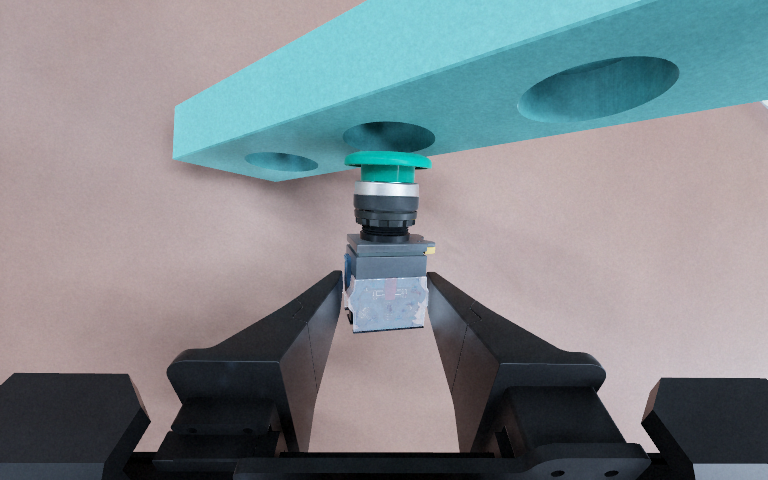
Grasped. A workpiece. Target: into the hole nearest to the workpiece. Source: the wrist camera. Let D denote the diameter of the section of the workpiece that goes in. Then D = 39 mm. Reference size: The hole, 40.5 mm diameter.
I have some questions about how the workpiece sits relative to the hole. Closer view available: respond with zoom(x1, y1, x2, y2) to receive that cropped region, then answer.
zoom(170, 10, 540, 380)
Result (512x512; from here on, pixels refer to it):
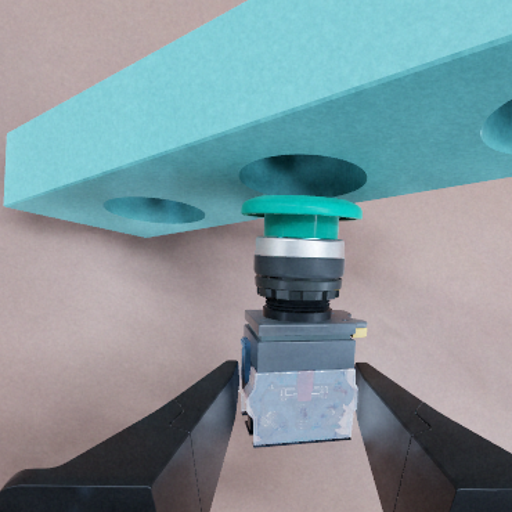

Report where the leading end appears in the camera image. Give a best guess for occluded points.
(302, 197)

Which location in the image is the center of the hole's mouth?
(302, 179)

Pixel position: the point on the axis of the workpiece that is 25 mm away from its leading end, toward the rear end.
(298, 275)

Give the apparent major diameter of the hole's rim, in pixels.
129

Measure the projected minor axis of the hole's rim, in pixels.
44

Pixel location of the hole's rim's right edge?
(366, 181)

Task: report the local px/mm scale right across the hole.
3.1

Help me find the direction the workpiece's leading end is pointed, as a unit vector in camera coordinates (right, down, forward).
[0.04, -0.98, -0.17]

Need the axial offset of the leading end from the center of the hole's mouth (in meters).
0.005

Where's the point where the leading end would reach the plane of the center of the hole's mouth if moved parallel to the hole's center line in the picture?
(302, 181)

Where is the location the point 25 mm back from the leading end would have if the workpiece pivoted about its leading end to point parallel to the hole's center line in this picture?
(300, 274)

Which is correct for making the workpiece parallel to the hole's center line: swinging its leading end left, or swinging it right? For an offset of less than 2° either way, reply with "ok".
ok

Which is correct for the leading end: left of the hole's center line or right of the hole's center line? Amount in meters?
0.000 m

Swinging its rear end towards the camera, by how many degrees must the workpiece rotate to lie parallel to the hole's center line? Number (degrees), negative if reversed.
11.8

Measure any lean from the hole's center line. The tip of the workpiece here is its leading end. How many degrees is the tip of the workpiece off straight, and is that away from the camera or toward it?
11.8°, toward the camera
